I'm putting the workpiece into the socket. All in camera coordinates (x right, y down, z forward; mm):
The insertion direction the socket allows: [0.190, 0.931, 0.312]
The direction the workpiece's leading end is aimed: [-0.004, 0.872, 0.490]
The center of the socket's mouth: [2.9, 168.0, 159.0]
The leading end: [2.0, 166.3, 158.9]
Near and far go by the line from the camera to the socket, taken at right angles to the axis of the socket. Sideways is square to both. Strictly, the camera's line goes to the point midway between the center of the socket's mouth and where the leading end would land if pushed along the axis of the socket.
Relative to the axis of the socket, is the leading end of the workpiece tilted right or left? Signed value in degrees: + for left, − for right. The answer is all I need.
6
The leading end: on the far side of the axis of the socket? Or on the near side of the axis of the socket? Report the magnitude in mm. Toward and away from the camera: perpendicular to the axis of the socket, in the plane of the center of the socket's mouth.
far side, 1 mm
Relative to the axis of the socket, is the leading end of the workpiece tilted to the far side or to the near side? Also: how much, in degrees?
far side, 14°
